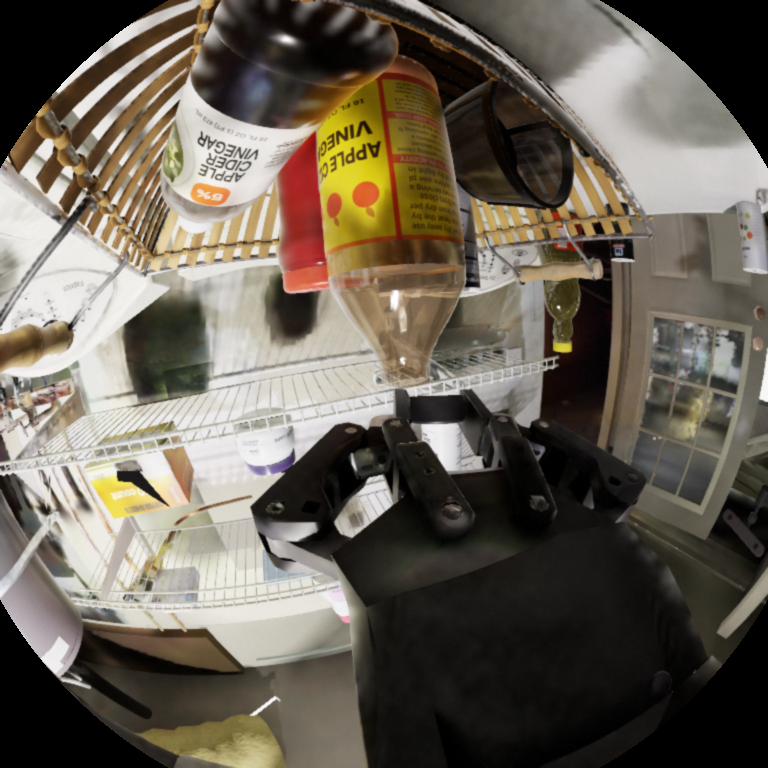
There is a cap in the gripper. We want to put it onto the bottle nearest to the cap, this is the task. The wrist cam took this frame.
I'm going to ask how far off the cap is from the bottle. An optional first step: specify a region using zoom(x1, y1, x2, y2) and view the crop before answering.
zoom(370, 320, 540, 490)
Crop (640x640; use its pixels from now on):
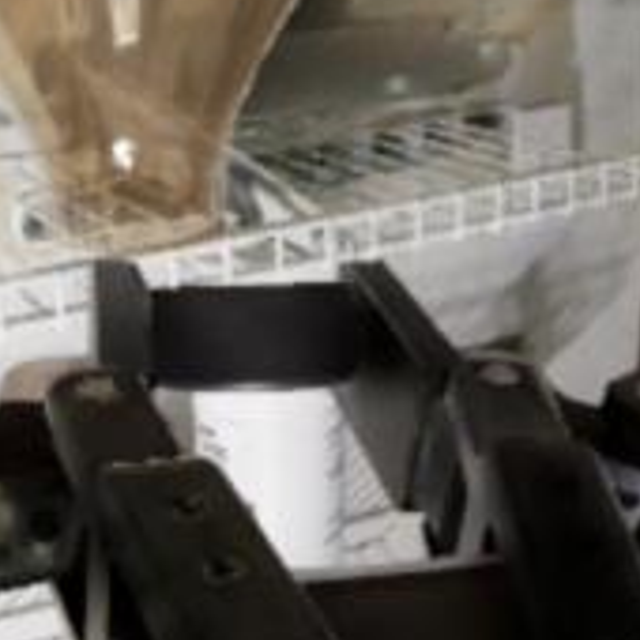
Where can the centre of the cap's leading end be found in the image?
(249, 286)
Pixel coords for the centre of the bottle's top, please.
(136, 226)
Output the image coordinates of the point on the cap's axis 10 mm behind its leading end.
(251, 358)
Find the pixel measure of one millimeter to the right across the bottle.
7.0
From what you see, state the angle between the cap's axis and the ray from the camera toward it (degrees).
88°
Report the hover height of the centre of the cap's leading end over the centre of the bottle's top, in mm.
8 mm
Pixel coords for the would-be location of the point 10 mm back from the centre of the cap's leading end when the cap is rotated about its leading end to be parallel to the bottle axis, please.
(250, 352)
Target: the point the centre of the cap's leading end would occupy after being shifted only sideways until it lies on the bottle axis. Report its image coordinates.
(139, 282)
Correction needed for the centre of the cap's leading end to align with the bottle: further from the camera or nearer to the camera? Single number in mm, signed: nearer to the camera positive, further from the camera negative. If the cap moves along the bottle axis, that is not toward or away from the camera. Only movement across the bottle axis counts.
-4
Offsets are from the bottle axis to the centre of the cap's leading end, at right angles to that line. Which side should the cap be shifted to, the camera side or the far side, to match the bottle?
The far side, 4 mm.
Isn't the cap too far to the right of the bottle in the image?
Yes
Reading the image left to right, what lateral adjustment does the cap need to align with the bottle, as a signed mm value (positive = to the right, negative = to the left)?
-16 mm
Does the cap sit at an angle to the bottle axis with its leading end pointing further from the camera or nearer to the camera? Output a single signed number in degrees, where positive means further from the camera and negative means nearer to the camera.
21
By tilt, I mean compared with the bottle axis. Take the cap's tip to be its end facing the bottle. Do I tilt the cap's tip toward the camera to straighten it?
Yes.
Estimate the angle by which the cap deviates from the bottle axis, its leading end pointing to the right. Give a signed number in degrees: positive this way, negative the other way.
1
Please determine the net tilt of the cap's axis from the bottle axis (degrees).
21°
